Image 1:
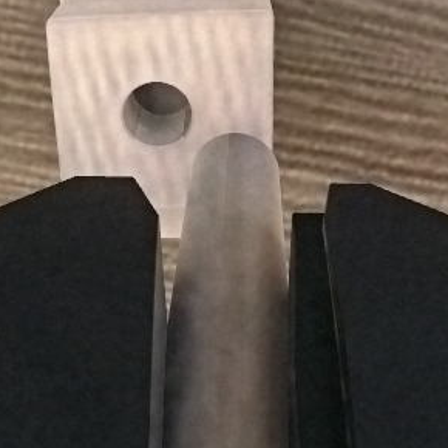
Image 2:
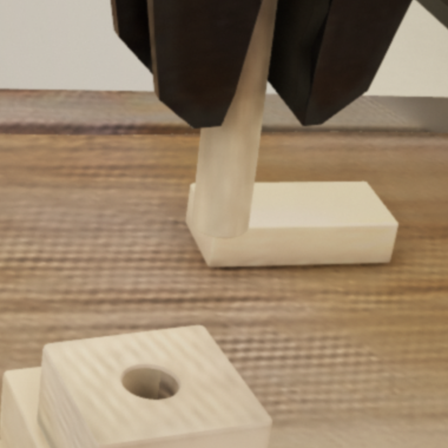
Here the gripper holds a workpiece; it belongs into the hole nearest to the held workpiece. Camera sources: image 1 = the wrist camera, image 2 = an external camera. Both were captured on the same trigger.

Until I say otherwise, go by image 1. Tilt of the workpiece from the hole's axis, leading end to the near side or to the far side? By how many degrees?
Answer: 0 degrees
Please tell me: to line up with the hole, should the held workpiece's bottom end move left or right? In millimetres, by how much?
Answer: 9.9 mm left
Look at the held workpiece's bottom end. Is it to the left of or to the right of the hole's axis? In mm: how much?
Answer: 9.9 mm right
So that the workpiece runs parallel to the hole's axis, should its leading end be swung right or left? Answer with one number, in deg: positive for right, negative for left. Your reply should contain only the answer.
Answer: -2
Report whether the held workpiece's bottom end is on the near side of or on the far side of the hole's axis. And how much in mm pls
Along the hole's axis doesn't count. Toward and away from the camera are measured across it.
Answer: 5.1 mm to the near side
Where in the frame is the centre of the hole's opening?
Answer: (156, 116)
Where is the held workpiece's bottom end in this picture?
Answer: (235, 172)
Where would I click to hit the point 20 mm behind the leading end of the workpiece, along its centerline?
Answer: (231, 272)
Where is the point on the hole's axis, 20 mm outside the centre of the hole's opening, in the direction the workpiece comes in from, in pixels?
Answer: (143, 180)
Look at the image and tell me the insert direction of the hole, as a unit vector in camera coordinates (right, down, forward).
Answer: [-0.04, -0.45, 0.89]
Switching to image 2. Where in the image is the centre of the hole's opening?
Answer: (150, 380)
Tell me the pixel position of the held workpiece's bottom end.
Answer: (219, 225)
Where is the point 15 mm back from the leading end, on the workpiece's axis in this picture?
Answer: (229, 141)
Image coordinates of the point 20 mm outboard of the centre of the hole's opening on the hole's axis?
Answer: (164, 276)
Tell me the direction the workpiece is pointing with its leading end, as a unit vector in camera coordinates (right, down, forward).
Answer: [-0.04, 0.89, 0.46]
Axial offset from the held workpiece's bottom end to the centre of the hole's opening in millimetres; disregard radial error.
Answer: 26.2 mm
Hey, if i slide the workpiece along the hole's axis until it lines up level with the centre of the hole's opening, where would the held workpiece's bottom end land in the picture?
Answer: (199, 359)
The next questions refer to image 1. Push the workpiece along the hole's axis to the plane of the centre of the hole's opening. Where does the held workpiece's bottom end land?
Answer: (233, 89)
